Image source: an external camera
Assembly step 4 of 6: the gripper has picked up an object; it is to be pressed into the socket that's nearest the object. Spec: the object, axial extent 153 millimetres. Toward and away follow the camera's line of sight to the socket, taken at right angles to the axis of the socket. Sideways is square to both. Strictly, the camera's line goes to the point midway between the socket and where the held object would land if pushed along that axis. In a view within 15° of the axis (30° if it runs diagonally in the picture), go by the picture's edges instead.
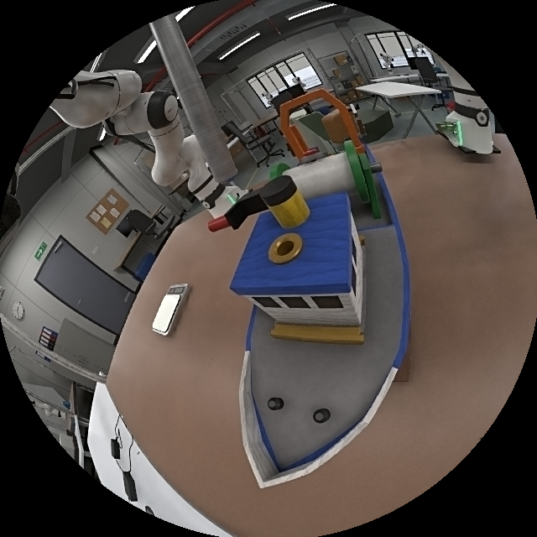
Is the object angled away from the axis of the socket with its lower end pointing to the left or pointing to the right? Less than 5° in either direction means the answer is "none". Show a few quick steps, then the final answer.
Lower end at (228, 180)
30 mm back along its center line: (195, 101)
If it were straight, that would be at (172, 116)
The difference has a component of 26.3 px to the right
At about 3.34 px/mm, that's 26.3 / 3.34 = 7.9 mm
Its back end leans asin(7.9 / 30) = 15° that way, so its lower end points to the left
So: Left
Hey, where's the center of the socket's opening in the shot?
(284, 246)
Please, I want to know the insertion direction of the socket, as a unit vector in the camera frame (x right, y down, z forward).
[0.51, 0.55, 0.66]
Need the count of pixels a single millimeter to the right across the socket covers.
2.3
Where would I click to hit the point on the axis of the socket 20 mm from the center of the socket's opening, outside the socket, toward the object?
(259, 213)
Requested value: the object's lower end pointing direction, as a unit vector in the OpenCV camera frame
[0.26, 0.64, 0.72]
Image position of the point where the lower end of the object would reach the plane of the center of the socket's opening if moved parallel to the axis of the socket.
(281, 247)
